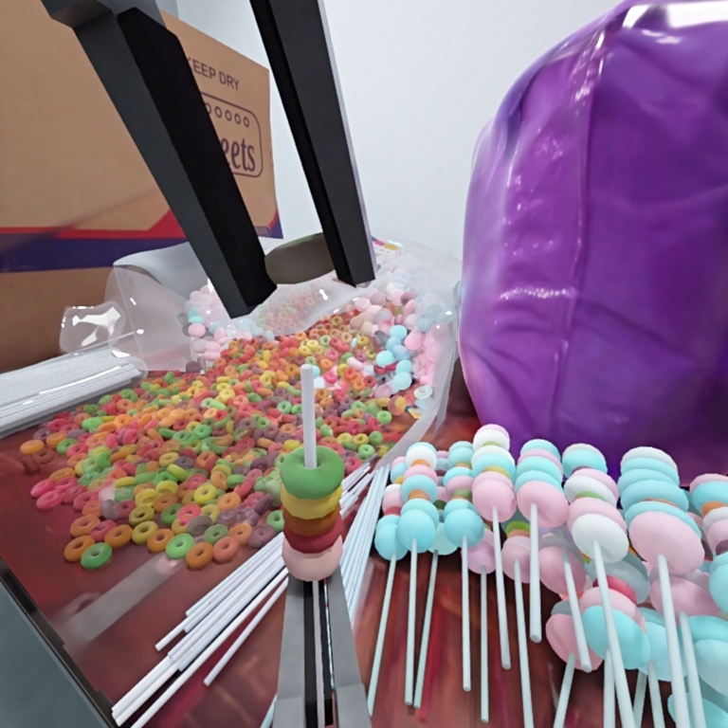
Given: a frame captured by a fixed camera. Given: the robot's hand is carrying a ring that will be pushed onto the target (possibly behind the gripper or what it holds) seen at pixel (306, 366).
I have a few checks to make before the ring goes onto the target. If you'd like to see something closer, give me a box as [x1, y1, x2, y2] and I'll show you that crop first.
[200, 200, 390, 390]
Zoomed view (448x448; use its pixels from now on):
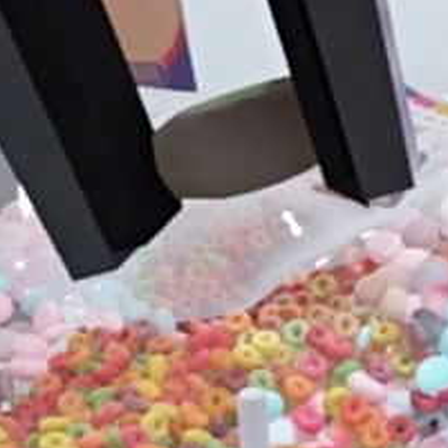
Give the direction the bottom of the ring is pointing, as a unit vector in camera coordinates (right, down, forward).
[0.28, 0.86, 0.44]
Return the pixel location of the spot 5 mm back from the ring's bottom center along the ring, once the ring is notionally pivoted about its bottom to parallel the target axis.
x=261, y=122
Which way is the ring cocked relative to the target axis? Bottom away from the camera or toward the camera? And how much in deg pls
2 degrees away
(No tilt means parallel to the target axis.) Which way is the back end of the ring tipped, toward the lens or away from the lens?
Toward the lens
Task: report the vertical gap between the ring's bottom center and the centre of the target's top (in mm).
22.3
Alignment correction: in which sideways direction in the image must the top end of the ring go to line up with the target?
Right
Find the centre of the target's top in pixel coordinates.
x=251, y=392
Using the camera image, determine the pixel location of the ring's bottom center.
x=264, y=176
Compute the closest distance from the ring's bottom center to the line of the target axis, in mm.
2.2
